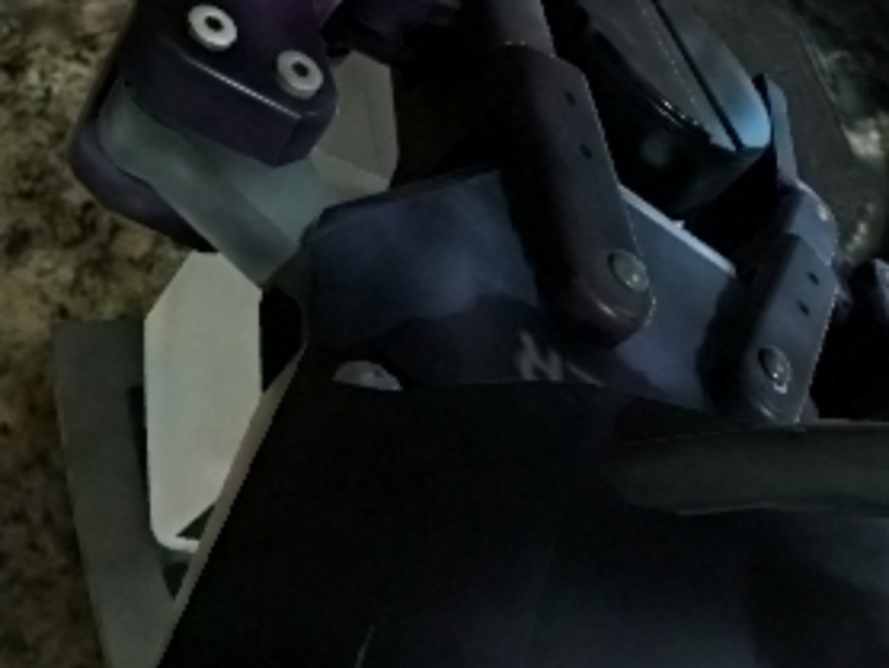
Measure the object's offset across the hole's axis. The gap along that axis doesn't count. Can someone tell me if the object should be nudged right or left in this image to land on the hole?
It should be nudged right.
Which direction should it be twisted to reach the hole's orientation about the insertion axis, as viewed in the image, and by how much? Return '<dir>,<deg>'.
counterclockwise,11
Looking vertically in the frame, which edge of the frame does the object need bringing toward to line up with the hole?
The bottom edge
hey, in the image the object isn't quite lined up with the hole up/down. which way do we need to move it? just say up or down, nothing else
down
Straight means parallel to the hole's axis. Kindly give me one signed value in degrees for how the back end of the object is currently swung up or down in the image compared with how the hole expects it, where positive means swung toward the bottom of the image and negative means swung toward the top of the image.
-12°
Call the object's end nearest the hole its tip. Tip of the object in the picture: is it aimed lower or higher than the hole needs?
lower
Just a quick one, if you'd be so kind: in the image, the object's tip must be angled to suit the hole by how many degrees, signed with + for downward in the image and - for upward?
-12°
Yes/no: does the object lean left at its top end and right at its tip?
no
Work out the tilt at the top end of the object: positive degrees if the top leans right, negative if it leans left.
+13°
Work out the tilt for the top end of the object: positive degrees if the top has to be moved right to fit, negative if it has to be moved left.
-13°
